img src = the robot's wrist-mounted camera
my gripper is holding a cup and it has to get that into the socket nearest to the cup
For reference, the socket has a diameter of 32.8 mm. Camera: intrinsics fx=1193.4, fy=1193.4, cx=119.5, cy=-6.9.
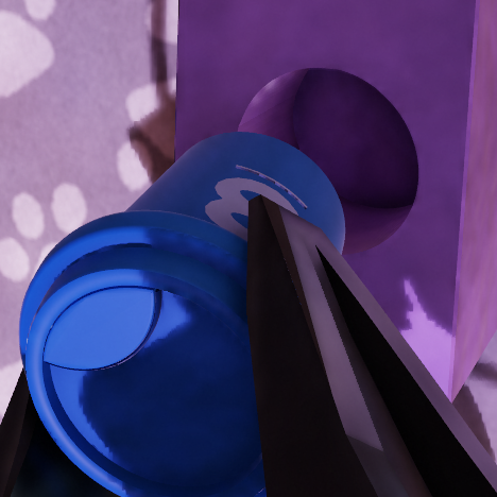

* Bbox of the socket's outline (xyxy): [236, 67, 418, 254]
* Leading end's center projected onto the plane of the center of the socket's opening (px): [332, 155]
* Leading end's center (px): [254, 212]
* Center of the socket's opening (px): [323, 161]

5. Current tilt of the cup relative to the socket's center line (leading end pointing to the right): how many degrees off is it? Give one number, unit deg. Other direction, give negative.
-9

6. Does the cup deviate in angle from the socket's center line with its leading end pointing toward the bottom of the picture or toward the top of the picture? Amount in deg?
Up, 9°

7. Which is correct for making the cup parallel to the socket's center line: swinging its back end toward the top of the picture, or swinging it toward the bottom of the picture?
Up

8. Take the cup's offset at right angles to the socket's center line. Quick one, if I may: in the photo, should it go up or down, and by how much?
Down, 1.2 mm

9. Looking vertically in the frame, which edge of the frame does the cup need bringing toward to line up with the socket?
The bottom edge
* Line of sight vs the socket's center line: 26°
